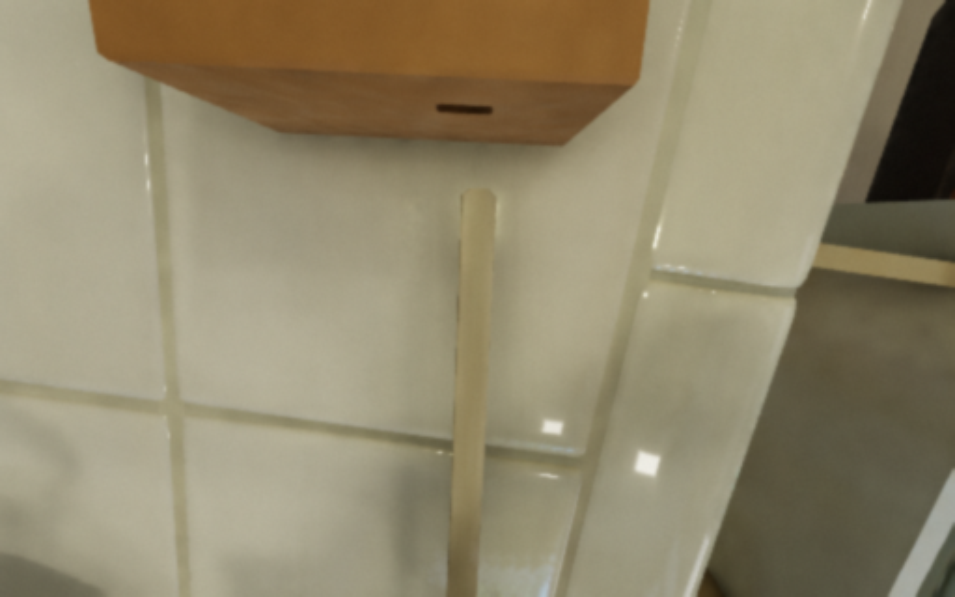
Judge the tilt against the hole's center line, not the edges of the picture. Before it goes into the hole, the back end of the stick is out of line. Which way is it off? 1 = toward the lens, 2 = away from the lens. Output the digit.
1
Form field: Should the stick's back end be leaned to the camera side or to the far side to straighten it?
The back end should be leaned 5° to the far side.
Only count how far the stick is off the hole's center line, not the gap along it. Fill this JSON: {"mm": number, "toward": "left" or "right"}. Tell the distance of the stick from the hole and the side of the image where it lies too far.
{"mm": 2.6, "toward": "right"}
